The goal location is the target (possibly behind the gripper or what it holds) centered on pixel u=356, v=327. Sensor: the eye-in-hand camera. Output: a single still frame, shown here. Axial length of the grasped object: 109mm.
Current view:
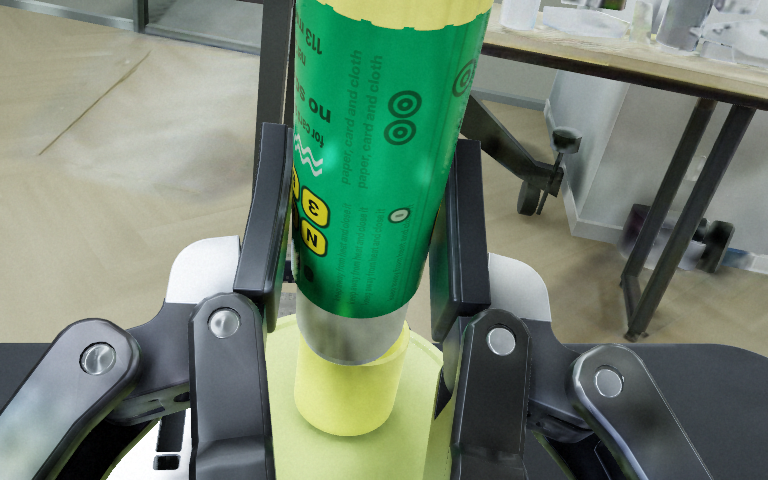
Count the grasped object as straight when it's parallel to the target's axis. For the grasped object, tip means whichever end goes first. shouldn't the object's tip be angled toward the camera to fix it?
yes
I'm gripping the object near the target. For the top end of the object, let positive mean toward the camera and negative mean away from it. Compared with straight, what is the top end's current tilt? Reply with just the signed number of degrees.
15
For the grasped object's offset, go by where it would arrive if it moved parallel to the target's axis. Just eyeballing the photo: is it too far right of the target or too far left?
It's too far left.
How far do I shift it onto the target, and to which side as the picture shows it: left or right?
2 mm to the right
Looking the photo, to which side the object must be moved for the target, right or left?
Right
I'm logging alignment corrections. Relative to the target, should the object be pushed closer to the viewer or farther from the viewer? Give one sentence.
It should be pushed farther from the viewer.
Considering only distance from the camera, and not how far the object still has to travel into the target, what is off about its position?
It is too close to the camera
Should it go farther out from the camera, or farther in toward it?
Farther out from the camera, 14 mm.
